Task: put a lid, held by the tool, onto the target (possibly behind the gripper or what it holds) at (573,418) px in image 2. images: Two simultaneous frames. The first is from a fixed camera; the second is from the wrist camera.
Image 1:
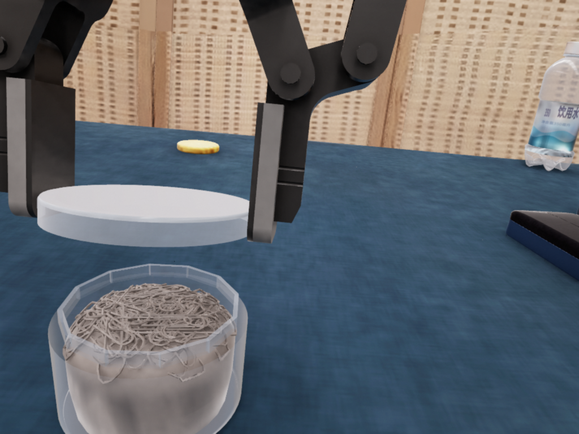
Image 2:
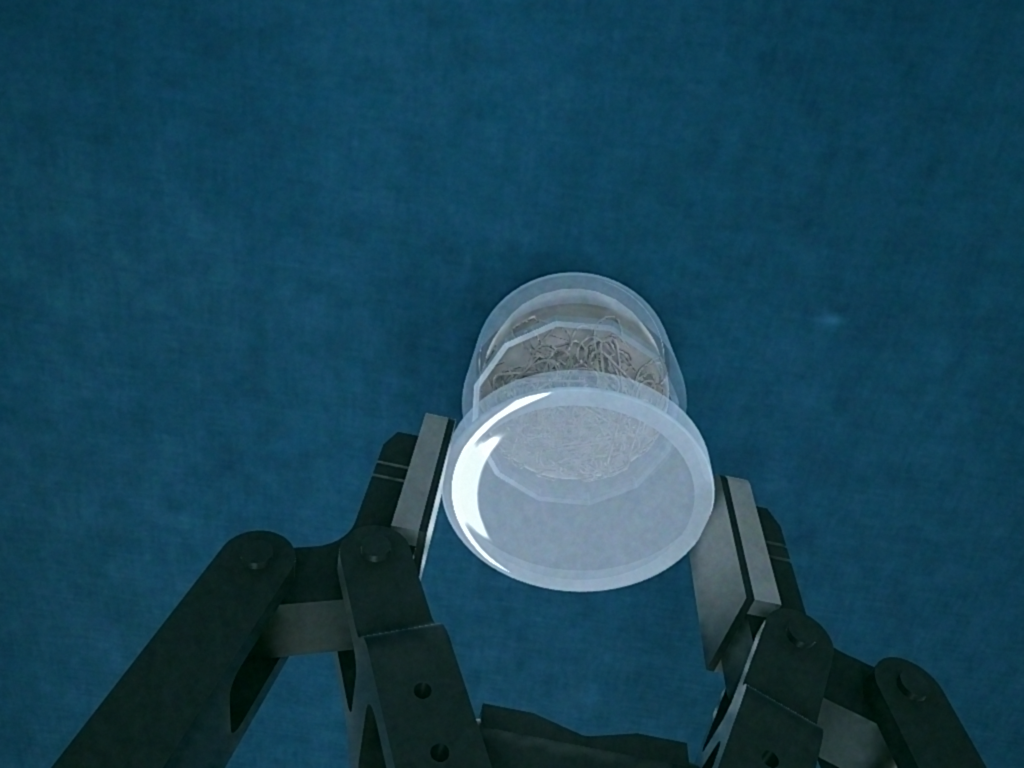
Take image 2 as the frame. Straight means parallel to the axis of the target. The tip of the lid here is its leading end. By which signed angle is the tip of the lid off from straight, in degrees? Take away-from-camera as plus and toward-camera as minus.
-9°

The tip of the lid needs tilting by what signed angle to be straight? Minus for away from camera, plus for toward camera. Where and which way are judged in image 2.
-9°

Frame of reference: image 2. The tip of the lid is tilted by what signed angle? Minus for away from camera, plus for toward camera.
+9°

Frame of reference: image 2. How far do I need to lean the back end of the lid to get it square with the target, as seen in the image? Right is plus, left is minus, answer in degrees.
2°

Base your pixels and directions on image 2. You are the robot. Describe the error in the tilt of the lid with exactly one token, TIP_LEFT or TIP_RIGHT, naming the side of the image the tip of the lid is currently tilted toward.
TIP_RIGHT

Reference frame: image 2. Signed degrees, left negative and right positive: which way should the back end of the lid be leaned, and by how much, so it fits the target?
+2°

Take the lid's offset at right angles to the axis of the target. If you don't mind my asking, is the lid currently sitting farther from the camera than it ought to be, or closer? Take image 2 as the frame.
farther

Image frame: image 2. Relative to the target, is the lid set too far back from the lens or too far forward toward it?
Too far back from the lens, 2.6 mm.
